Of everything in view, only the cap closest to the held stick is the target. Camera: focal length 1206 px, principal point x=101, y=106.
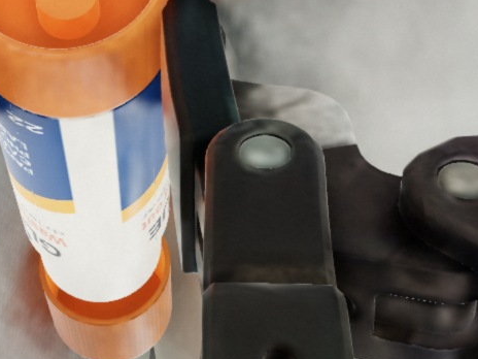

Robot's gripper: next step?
Tilt the held stick's tail end 4.5° away from the camera, pivoting on its leading end. Move the held stick 1.6 mm away from the camera. Then guide it straight in.
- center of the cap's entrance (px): x=104, y=262
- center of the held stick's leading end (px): x=100, y=243
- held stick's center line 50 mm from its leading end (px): x=85, y=132
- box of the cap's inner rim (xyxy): [44, 208, 164, 319]
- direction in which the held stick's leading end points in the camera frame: [0.05, 0.45, 0.89]
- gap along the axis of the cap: 12.7 mm
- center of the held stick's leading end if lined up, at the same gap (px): x=100, y=236
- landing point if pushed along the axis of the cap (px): x=104, y=269
